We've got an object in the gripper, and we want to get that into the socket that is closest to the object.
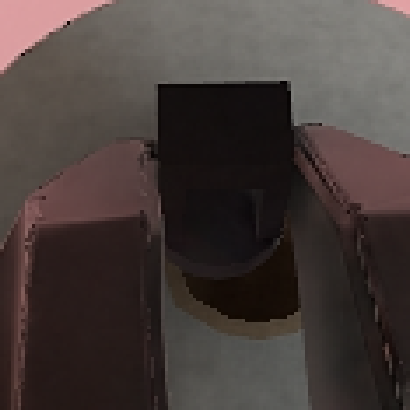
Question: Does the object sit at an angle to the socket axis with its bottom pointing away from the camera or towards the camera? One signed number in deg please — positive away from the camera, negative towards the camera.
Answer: 0

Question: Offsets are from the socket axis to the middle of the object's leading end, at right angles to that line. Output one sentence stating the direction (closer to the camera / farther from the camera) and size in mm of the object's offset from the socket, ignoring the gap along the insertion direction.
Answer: The object is 2 mm closer to the camera.

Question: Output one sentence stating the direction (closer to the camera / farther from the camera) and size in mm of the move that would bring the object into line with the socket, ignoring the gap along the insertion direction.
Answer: Move it 2 mm farther from the camera.

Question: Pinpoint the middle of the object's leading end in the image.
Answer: [215, 218]

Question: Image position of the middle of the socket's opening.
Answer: [254, 251]

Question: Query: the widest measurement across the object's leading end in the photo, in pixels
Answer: 137

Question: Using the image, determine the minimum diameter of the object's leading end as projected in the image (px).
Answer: 120

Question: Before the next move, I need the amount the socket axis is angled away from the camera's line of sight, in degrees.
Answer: 25

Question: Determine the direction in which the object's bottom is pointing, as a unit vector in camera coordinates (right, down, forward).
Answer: [0.01, 0.47, 0.88]

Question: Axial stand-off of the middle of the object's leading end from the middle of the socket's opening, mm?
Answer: 9 mm

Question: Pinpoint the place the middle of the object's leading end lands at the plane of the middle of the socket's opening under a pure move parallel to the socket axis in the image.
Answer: [210, 262]
